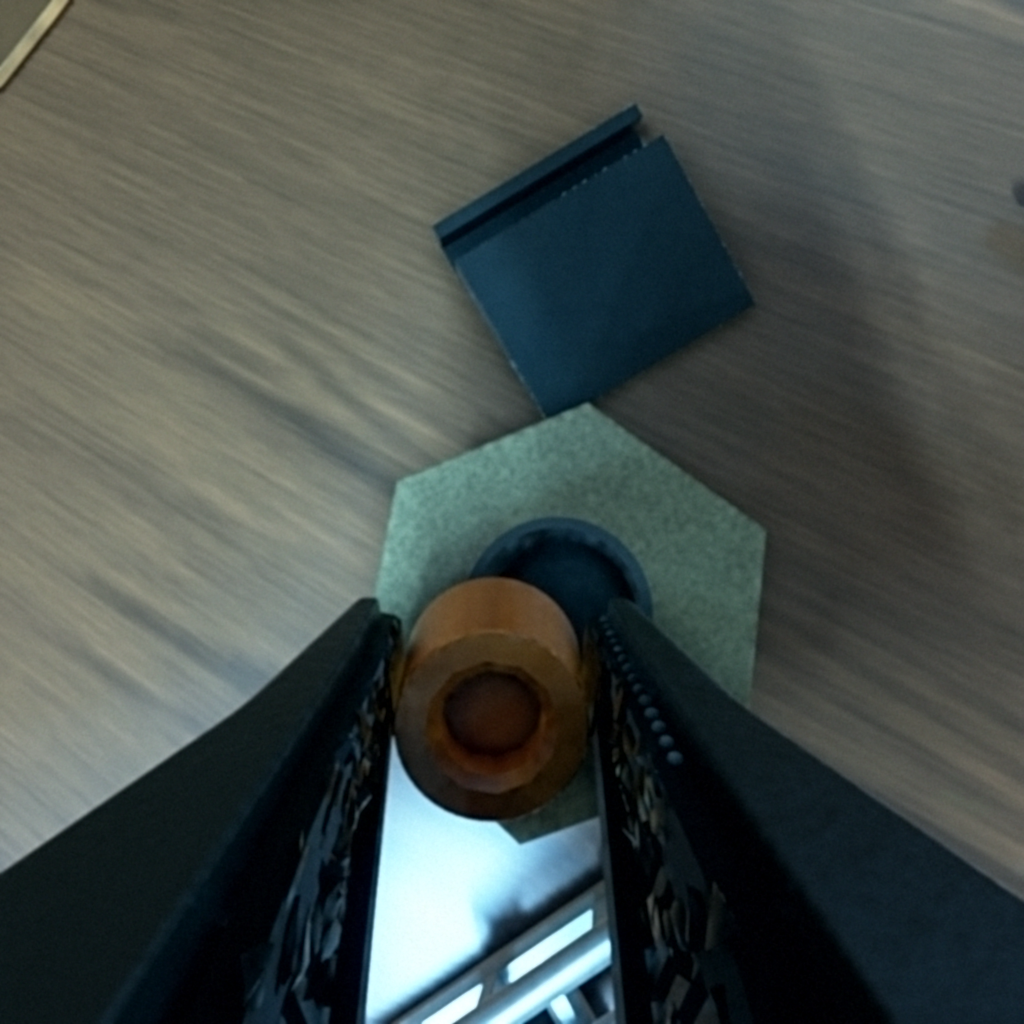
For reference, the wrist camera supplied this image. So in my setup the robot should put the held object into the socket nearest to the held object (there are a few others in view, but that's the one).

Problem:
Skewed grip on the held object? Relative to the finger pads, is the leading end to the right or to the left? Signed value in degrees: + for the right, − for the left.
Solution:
1
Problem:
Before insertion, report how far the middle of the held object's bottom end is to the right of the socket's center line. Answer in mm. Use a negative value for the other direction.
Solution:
-10.4
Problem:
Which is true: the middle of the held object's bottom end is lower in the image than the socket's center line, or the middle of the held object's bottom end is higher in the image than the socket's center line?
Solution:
Lower
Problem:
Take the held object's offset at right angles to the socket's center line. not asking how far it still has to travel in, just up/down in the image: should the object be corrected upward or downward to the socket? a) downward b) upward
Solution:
b
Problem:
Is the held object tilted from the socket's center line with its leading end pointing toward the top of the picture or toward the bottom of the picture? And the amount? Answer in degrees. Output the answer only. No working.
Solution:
Up, 14°
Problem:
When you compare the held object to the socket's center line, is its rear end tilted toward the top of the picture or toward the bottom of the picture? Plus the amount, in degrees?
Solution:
Down, 14°
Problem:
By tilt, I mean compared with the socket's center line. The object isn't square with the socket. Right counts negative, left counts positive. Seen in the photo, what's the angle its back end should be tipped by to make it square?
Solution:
9°
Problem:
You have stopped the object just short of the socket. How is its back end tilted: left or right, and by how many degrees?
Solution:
Right, 9°
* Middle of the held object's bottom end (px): [493, 663]
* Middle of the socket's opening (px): [555, 610]
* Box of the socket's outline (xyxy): [473, 527, 641, 697]
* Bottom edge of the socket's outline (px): [556, 697]
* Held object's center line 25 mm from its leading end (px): [492, 718]
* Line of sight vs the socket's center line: 5°
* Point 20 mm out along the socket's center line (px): [546, 604]
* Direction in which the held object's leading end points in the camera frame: [-0.03, -0.04, 1.00]
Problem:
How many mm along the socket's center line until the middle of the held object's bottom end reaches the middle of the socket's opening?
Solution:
Hard to tell from nearly end-on: roughly 0 to 10 mm. A side view would settle it.
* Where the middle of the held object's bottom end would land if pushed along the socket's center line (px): [499, 661]
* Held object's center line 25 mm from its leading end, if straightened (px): [460, 671]
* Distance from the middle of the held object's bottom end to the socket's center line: 14.0 mm
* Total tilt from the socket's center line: 17°
